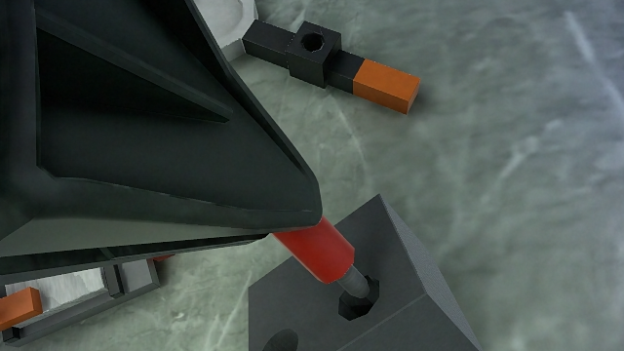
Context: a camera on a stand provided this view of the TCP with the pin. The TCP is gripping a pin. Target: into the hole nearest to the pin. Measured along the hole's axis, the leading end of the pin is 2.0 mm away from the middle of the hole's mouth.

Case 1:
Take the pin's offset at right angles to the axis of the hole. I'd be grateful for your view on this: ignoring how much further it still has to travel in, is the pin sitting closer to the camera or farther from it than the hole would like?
closer

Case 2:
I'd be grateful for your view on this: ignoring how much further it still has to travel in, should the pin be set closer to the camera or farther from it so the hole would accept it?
farther
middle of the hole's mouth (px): (358, 297)
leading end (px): (364, 293)
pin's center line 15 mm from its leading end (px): (331, 260)
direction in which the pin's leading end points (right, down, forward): [0.62, 0.68, 0.40]
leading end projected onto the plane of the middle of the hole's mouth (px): (368, 297)
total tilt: 1°
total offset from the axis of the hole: 3.7 mm
